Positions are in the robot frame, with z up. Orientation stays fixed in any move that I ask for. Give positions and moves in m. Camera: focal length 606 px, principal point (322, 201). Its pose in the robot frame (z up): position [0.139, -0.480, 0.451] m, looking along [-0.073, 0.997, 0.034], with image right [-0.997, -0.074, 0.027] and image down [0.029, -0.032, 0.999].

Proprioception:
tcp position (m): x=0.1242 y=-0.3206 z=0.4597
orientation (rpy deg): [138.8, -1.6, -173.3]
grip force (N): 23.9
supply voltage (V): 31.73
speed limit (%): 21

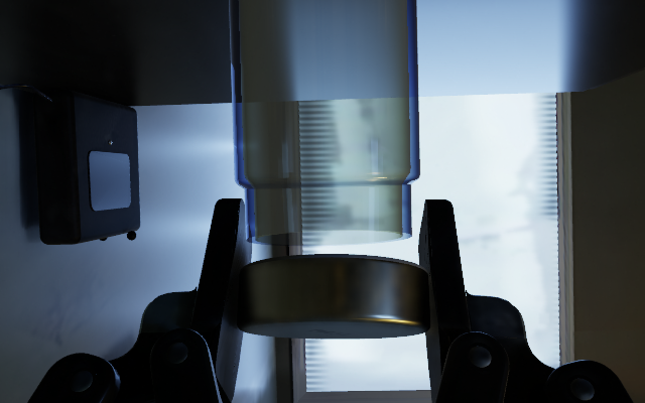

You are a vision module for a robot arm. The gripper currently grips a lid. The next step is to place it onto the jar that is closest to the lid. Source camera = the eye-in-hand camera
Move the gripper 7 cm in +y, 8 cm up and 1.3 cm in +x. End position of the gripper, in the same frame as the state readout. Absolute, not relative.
x=0.1372 y=-0.2506 z=0.5397
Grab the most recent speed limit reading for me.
21%
